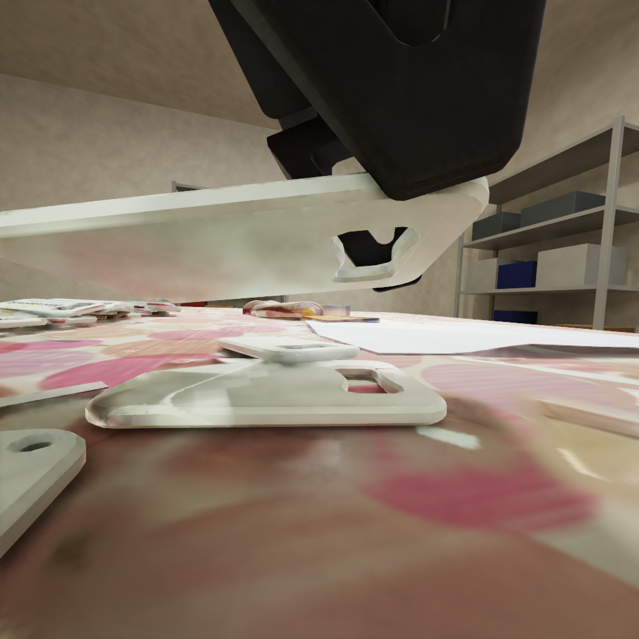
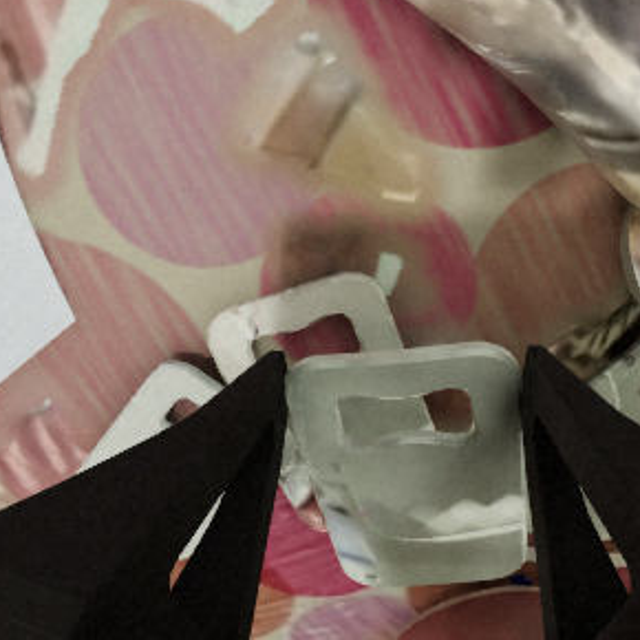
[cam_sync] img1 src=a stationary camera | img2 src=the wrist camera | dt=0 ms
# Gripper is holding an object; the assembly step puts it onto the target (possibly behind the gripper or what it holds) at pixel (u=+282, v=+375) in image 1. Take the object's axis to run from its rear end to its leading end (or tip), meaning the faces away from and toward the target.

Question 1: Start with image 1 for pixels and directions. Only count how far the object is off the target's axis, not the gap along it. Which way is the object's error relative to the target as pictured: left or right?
Left
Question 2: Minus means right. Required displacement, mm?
-7 mm
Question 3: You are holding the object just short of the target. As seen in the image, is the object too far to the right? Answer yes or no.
No
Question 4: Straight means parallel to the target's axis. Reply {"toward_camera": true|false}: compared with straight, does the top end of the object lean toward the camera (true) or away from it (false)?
{"toward_camera": false}
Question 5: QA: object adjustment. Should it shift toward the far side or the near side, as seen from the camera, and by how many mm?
Far side, 16 mm
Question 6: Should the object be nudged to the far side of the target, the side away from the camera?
Yes
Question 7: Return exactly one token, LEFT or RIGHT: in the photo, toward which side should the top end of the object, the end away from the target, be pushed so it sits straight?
RIGHT
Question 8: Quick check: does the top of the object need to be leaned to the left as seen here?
No.
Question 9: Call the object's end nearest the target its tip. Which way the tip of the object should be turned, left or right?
It should be turned to the left.
